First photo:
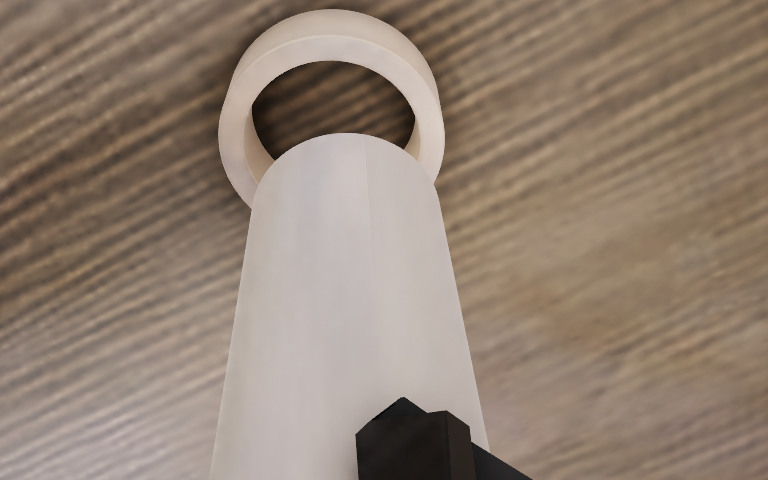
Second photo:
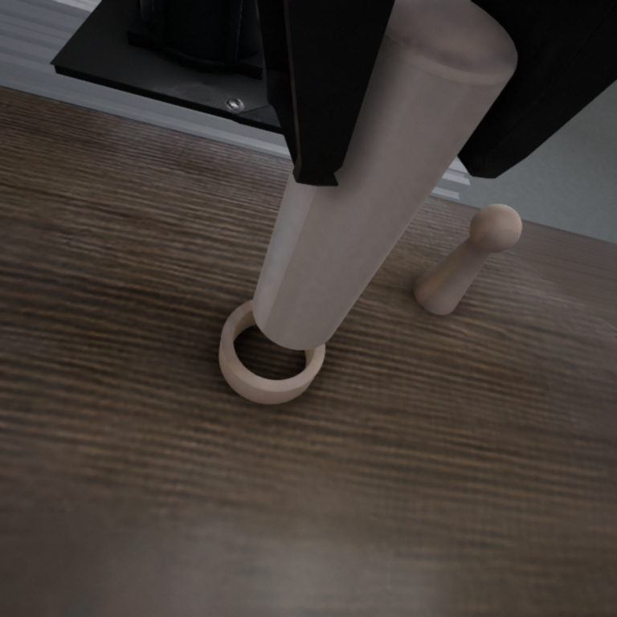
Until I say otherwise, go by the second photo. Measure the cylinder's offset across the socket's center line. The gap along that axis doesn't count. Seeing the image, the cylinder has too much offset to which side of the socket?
The right
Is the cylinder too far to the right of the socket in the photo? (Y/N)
Y
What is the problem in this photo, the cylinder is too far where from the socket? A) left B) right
B
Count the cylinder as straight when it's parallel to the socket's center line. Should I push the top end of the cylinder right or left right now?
Left
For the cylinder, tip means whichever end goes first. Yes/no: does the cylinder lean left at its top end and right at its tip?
no
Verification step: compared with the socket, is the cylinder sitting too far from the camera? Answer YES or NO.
NO
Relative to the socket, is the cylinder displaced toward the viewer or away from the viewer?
Toward the viewer
